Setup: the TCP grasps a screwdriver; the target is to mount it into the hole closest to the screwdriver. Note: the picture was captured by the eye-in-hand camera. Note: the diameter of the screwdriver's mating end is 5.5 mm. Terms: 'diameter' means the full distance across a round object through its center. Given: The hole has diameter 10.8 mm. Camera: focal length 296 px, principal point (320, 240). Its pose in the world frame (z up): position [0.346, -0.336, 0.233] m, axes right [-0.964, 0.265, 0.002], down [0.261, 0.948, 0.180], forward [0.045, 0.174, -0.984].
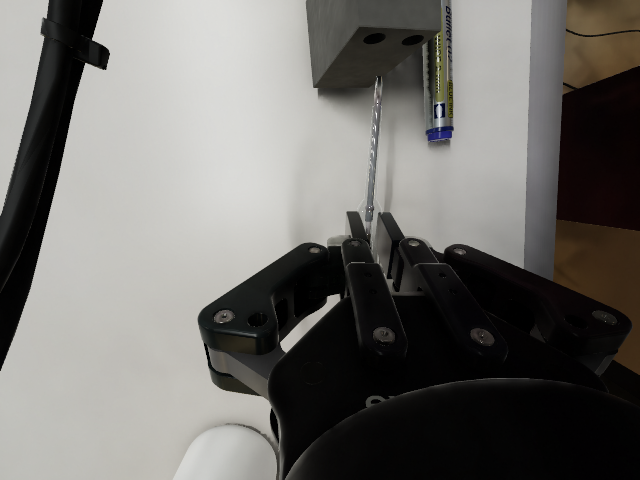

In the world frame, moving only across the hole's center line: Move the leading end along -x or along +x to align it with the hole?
+x

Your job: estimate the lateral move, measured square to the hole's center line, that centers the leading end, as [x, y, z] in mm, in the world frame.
[1.9, -0.3, 1.8]

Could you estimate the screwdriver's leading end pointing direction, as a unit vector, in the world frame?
[-0.29, -0.95, 0.09]

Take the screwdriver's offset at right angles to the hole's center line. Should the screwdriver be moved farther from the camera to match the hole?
No

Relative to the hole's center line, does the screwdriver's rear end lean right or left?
Left

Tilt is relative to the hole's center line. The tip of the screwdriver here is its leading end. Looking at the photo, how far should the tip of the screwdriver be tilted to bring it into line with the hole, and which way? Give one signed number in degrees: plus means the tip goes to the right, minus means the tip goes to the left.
-8°

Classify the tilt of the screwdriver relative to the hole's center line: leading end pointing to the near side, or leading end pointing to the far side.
Near side

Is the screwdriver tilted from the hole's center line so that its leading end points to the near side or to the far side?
Near side

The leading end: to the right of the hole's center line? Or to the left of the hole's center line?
Right
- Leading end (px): (379, 76)
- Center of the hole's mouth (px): (374, 38)
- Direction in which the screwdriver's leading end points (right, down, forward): [0.03, -0.96, -0.27]
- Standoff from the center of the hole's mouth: 16.2 mm
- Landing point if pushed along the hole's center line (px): (377, 40)
